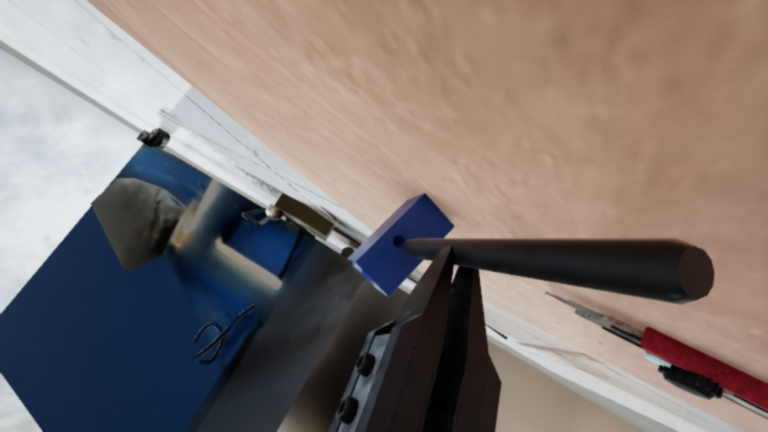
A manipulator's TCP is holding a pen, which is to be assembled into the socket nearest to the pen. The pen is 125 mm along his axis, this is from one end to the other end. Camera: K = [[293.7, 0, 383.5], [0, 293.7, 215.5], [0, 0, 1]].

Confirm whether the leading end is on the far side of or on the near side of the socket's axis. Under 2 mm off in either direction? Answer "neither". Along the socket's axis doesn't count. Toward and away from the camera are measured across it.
neither
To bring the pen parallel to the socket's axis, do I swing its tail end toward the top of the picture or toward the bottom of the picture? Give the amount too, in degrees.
0.1 degrees up
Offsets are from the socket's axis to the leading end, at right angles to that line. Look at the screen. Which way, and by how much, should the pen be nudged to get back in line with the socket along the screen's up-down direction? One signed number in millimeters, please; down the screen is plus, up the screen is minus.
-2.9 mm
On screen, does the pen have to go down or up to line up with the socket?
Up
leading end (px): [401, 246]
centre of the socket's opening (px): [399, 241]
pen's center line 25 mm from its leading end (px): [418, 248]
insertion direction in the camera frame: [-0.25, 0.08, 0.96]
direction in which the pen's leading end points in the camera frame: [-0.26, 0.07, 0.96]
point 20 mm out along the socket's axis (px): [411, 241]
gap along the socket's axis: 0.0075 m
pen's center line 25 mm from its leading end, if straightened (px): [417, 248]
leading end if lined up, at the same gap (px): [403, 241]
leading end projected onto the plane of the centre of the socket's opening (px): [397, 246]
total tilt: 0.5 degrees
